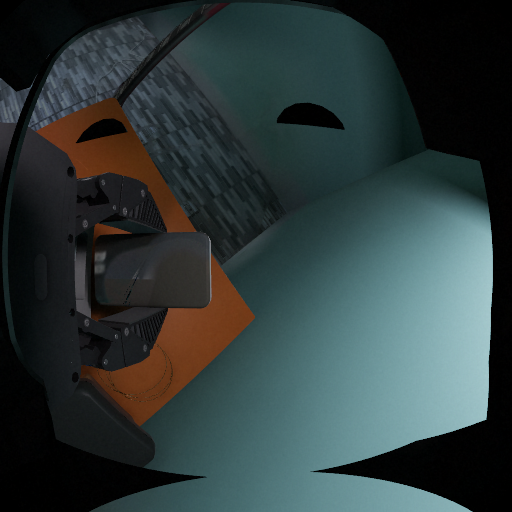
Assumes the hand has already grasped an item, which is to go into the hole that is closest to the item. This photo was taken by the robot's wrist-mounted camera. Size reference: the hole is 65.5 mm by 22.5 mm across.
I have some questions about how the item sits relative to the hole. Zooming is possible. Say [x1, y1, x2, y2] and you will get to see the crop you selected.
[10, 160, 250, 400]
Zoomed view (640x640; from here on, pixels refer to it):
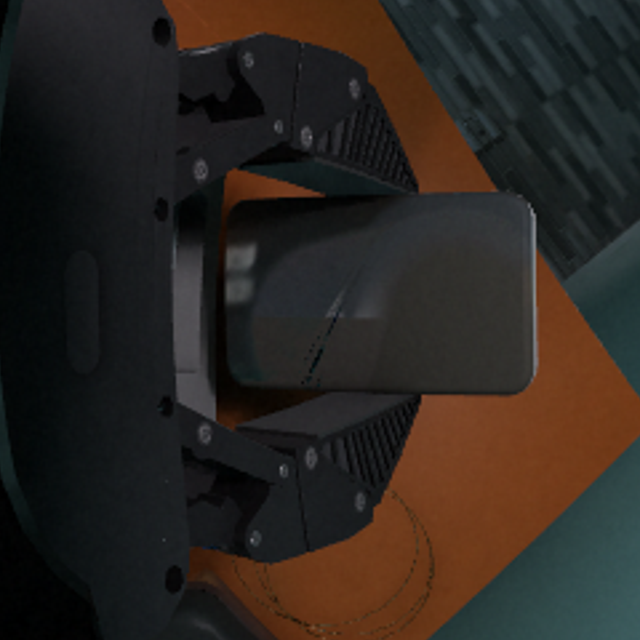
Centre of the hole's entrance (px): (188, 278)
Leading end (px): (235, 292)
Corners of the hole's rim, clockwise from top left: (183, 179), (208, 196), (199, 373), (171, 372)
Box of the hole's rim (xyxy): [171, 179, 208, 373]
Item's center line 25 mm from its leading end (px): (297, 293)
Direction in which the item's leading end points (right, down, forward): [-0.99, 0.01, -0.10]
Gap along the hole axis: 21.1 mm
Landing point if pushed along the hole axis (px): (184, 292)
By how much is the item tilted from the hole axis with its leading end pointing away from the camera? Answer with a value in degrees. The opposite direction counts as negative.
+9
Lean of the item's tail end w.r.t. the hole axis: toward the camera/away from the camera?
Toward
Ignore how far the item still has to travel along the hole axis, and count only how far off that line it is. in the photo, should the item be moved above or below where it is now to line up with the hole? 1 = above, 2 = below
1
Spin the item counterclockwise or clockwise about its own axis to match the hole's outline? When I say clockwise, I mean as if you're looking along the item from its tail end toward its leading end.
Clockwise
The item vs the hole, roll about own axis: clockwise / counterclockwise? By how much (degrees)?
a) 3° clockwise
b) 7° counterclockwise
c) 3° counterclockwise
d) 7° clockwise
b
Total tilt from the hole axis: 9°
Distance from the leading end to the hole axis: 5.8 mm
